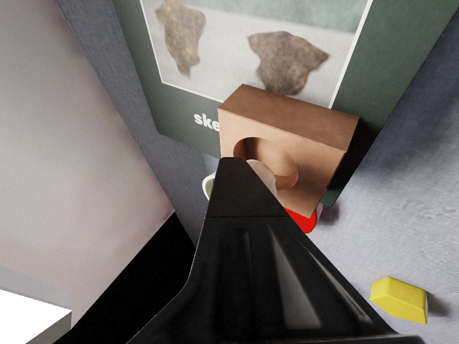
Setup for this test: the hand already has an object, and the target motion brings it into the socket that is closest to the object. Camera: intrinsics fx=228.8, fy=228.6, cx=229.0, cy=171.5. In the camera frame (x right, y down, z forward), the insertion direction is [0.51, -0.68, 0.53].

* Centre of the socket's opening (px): (263, 165)
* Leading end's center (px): (258, 173)
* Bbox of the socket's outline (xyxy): [233, 137, 298, 190]
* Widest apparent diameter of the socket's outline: 71 px
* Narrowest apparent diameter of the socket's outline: 45 px
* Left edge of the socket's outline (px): (234, 147)
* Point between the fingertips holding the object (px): (229, 187)
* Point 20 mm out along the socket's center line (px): (246, 192)
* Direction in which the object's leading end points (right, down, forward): [0.54, -0.67, 0.51]
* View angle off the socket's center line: 51.6°
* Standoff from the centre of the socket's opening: 0.48 cm
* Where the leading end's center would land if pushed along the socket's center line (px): (262, 167)
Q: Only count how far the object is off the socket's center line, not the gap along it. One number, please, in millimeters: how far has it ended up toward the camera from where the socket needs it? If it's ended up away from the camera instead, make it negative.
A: -1.9 mm
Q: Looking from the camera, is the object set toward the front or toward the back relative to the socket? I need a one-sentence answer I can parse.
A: It is set toward the back.
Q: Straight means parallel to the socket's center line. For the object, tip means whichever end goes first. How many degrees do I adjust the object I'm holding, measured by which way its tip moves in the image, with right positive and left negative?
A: -1.8°
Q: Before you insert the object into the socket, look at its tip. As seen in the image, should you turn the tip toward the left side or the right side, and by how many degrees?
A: The left side, 1.8 degrees
